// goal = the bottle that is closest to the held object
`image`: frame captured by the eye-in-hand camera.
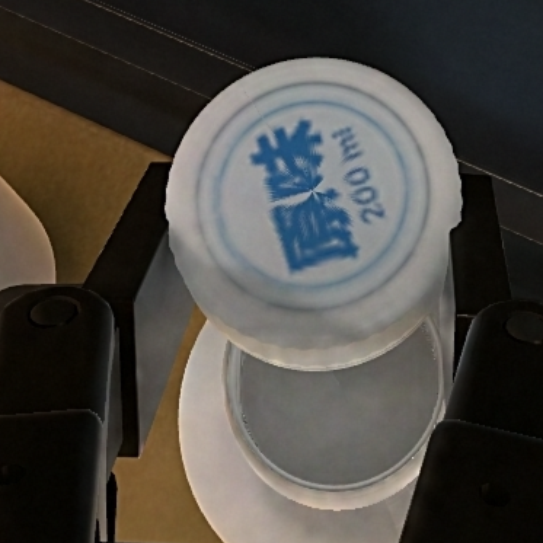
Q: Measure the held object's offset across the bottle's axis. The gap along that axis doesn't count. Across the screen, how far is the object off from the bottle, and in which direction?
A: 2.5 mm to the left
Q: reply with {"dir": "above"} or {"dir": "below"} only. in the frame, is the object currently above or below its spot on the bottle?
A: {"dir": "above"}
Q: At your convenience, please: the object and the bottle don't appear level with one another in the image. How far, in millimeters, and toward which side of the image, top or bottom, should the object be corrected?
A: Toward the bottom, 18.2 mm
